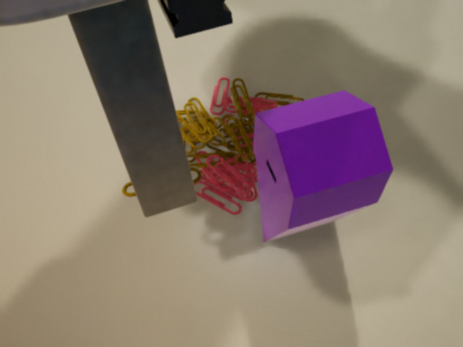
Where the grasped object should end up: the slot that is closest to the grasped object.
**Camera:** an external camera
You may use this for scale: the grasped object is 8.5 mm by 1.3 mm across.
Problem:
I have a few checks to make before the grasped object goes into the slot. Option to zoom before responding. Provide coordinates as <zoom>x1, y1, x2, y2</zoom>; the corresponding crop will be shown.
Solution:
<zoom>170, 80, 300, 210</zoom>
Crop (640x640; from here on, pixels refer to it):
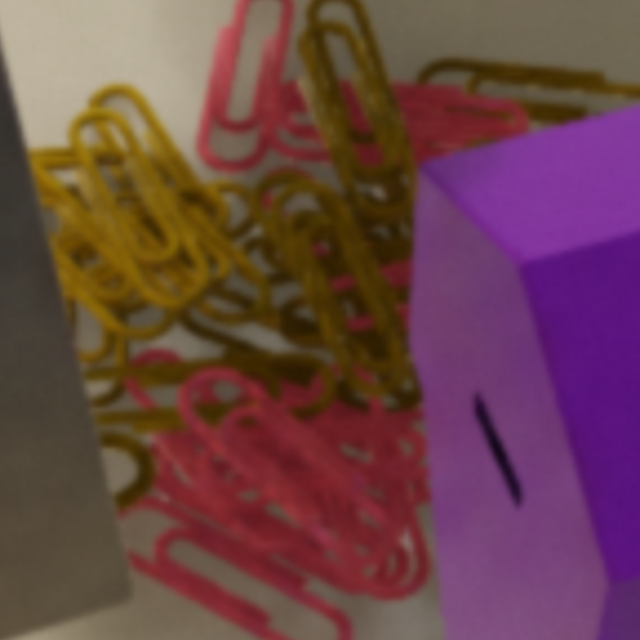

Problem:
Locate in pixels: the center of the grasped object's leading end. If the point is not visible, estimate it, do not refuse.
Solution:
(155, 459)

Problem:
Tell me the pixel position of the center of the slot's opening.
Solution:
(497, 449)

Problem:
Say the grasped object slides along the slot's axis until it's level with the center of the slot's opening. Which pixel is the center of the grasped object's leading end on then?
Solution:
(467, 372)

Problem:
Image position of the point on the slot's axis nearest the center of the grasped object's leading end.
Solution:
(181, 538)

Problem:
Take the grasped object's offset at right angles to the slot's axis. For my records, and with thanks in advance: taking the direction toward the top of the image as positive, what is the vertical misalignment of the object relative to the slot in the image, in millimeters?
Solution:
+6 mm

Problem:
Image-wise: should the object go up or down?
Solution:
Down

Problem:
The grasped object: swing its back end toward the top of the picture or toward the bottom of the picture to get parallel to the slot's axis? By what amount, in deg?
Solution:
1 deg down

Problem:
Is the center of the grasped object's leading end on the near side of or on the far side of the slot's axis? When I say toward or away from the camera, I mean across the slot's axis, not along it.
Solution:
far side

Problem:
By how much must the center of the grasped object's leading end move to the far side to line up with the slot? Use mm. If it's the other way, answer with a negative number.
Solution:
-3

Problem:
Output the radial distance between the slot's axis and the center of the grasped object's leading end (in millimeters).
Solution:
7
